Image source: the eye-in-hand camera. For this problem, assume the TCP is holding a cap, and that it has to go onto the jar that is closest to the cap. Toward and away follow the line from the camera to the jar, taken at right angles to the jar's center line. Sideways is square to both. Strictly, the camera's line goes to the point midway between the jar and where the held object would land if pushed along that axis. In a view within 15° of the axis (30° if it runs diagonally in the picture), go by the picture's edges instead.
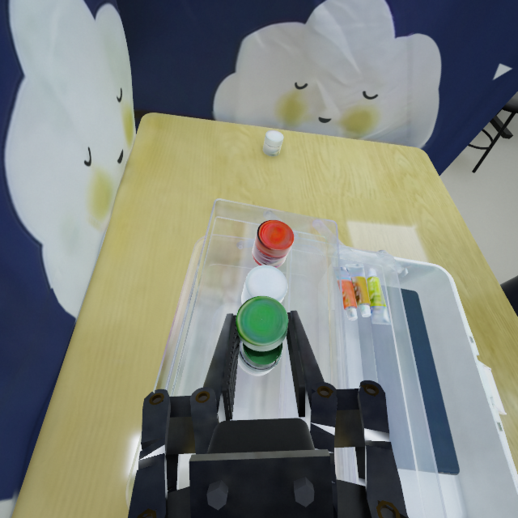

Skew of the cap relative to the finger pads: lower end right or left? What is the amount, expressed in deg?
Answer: 0°
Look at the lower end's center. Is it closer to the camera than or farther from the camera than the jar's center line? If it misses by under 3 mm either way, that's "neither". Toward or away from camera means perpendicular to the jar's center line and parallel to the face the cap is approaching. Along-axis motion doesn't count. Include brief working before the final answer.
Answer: Lower end at [262, 325], jar at [262, 343]
Gap along the axis ≈ 13.7 mm
Pushed straight on, it lands at [259, 332]
Its miss has a component of 7.4 px farther from the camera
Scale that way ≈ 1.39 px/mm
Offset = 7.4 / 1.39 = 5.3 mm
Answer: farther
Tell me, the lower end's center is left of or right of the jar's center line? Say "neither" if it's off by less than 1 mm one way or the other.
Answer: left
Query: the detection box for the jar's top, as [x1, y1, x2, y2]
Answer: [242, 323, 282, 364]
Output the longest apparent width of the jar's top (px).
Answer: 41 px
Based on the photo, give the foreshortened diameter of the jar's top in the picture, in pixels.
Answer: 39 px
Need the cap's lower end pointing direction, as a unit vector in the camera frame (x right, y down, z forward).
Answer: [0.05, 0.55, 0.83]
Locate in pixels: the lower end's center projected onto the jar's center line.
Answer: [266, 337]
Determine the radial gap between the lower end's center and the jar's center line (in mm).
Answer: 8.2 mm
